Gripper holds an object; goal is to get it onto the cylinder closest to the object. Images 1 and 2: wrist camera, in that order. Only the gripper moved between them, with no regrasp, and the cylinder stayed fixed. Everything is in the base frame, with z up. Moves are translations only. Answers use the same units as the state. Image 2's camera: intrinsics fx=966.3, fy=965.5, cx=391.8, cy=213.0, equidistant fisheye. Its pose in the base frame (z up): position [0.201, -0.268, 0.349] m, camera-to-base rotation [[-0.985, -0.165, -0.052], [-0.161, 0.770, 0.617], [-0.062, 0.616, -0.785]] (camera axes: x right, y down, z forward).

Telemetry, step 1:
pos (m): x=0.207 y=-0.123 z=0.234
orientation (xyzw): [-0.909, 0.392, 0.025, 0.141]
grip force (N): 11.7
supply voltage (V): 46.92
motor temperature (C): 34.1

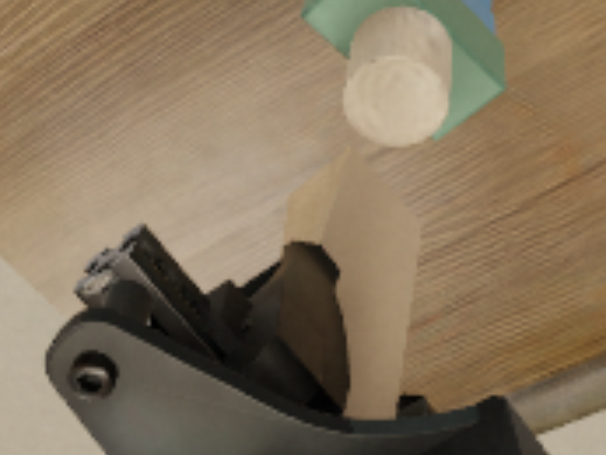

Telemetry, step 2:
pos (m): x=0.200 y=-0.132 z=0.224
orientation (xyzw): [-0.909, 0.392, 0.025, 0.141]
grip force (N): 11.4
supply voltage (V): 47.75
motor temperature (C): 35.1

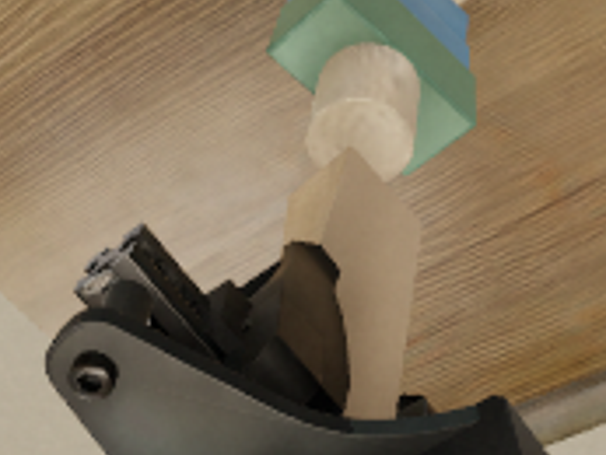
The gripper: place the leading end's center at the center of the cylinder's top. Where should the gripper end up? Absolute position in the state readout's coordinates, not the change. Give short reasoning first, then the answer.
Now at x=0.200 y=-0.132 z=0.224
Move by x=0.002 y=0.000 z=-0.027
x: 0.200 + 0.002 = 0.202
y: -0.132 + 0.000 = -0.132
z: 0.224 - 0.027 = 0.197
Answer: x=0.202 y=-0.132 z=0.197

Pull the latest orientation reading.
[-0.909, 0.392, 0.025, 0.141]
